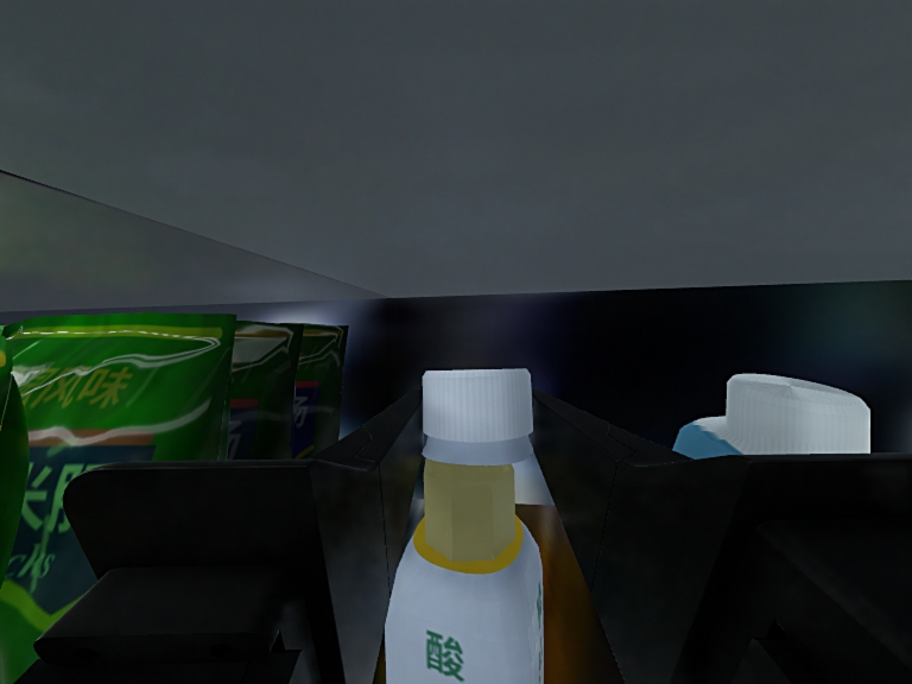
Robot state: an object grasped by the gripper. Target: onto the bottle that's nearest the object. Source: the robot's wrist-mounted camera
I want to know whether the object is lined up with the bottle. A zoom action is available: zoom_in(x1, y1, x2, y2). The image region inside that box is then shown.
zoom_in(380, 340, 570, 530)
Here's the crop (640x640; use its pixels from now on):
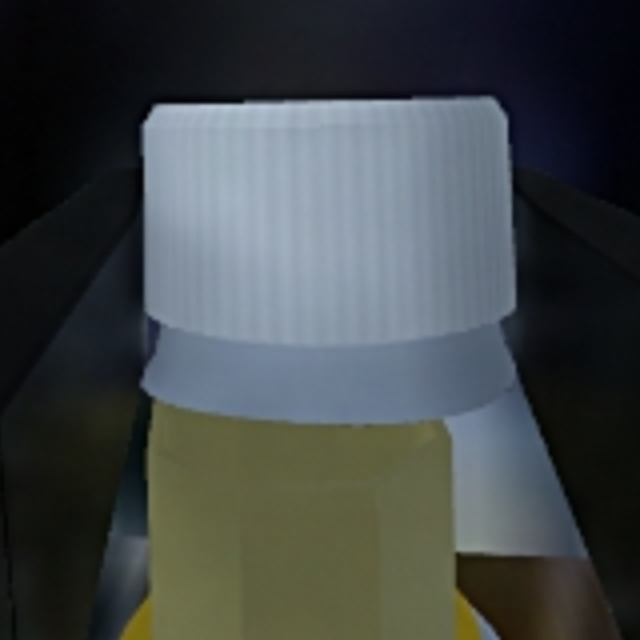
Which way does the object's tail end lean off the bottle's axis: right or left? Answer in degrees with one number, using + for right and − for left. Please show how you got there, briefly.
Leading end at (330, 365)
20 mm back along its center line: (324, 164)
If it were straight, that would be at (326, 167)
The difference has a component of 1.7 px left
At about 9.94 px/mm, that's 1.7 / 9.94 = 0.2 mm
Its tail end leans asin(0.2 / 20) = 1° that way, so its leading end points right
=> -1
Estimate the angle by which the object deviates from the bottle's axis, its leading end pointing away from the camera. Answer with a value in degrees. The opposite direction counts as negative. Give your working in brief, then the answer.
Leading end at (330, 365)
20 mm back along its center line: (324, 164)
If it were straight, that would be at (326, 167)
The difference has a component of 5.1 px away from the camera
At about 1.95 px/mm, that's 5.1 / 1.95 = 2.6 mm
Its tail end leans asin(2.6 / 20) = 7° that way, so its leading end points towards the camera
=> -7
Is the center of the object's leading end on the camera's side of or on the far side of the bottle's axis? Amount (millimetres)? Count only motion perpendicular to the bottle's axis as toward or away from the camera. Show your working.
Leading end at (330, 365), bottle at (296, 416)
Gap along the axis ≈ 5.2 mm
Pushed straight on, it lands at (331, 417)
Its miss has a component of 1.2 px towards the camera
Scale that way ≈ 4.42 px/mm
Offset = 1.2 / 4.42 = 0.3 mm
=> camera's side, 0.3 mm
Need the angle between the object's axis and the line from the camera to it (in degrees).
76°
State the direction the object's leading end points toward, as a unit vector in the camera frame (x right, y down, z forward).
[0.02, 1.00, -0.09]
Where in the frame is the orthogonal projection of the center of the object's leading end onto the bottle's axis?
(295, 365)
